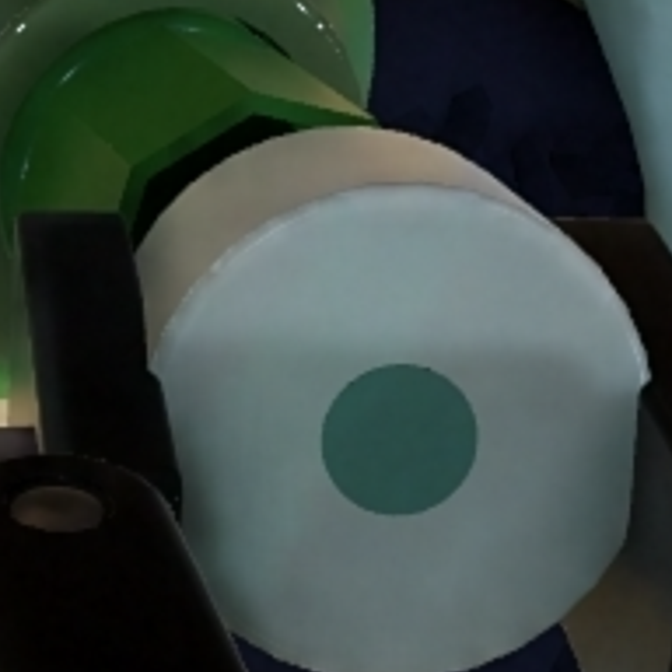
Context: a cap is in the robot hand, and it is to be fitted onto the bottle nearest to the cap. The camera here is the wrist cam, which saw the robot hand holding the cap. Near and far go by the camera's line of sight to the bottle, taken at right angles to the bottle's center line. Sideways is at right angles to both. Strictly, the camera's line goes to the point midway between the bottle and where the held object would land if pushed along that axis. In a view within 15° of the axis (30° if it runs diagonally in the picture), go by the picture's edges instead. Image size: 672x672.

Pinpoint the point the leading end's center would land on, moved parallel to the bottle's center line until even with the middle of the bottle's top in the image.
[277, 296]
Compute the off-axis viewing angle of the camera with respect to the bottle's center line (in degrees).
32 deg
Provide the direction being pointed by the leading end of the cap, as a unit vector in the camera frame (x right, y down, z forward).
[-0.01, -0.19, 0.98]
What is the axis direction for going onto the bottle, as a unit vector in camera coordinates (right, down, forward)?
[-0.28, -0.33, 0.90]
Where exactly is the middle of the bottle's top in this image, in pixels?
[260, 263]
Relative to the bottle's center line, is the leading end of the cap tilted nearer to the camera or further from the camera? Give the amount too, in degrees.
Further, 17 deg
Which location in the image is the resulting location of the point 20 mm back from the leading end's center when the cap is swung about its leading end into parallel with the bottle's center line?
[482, 482]
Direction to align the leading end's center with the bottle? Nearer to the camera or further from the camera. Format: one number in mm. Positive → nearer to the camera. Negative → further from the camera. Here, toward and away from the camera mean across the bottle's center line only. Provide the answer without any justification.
2.8
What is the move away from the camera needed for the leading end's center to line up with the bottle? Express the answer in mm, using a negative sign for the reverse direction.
-2.8
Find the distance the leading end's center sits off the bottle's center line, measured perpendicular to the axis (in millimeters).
2.9 mm
